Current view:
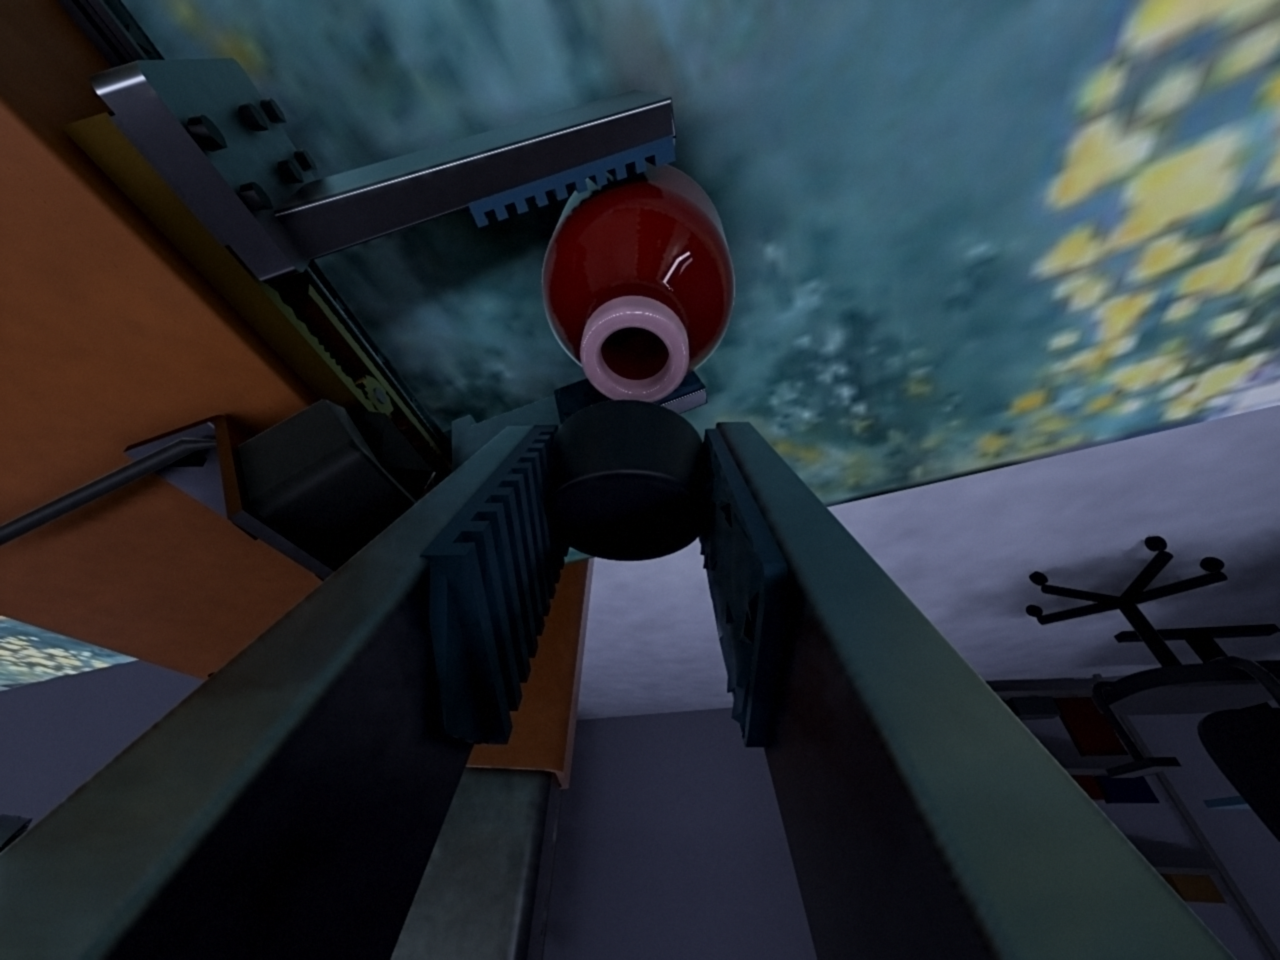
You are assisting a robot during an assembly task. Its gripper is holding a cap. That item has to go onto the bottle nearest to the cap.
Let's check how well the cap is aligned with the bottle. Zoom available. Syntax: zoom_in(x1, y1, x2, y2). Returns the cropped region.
zoom_in(450, 310, 760, 620)
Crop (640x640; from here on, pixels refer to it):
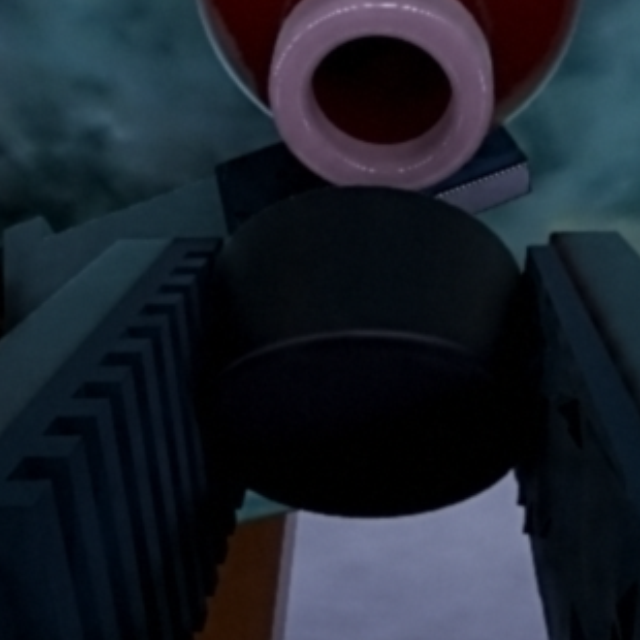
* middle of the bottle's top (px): [379, 109]
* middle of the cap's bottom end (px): [368, 302]
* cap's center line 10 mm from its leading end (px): [364, 399]
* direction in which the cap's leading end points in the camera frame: [0.01, -0.78, 0.63]
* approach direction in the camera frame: [0.03, -0.75, 0.66]
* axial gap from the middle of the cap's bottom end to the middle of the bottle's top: 21.9 mm
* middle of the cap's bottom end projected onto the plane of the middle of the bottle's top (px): [378, 144]

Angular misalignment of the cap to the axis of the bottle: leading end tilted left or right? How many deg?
1 deg left

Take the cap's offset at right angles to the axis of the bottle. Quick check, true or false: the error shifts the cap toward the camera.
False

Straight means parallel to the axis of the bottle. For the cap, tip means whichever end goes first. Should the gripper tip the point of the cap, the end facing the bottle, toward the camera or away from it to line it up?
Away from it

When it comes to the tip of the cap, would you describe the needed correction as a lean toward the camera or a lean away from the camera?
Away
